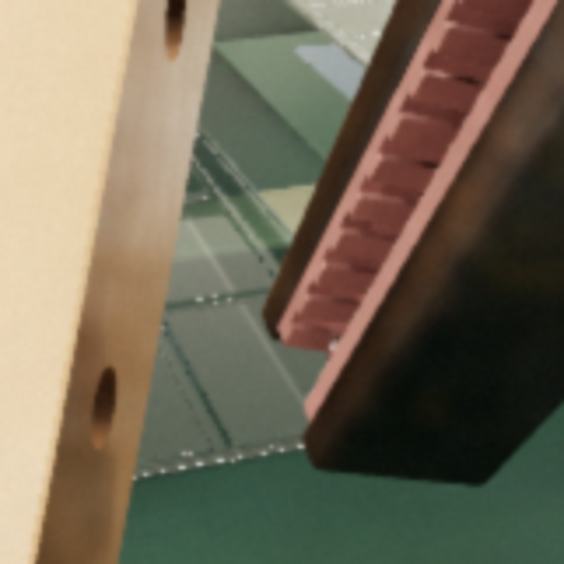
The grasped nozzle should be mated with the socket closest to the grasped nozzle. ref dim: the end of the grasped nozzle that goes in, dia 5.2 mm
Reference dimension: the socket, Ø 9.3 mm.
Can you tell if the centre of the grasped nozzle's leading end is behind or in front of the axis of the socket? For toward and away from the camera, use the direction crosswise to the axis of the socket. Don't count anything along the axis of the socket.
behind
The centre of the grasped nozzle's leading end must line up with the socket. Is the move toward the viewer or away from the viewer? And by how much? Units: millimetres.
toward, 4.6 mm
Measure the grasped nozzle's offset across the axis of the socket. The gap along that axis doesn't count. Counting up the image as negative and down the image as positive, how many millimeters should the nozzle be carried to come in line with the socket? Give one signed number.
+8.4 mm
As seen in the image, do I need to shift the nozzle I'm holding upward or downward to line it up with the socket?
downward
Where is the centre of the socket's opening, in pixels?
(104, 408)
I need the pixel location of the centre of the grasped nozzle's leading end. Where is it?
(327, 361)
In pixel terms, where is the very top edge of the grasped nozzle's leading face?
(331, 336)
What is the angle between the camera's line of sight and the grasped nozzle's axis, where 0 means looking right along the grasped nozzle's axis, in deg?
89.2°
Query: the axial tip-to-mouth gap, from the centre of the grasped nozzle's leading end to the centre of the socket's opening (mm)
22.5 mm
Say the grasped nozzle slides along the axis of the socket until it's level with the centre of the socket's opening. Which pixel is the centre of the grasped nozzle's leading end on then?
(125, 334)
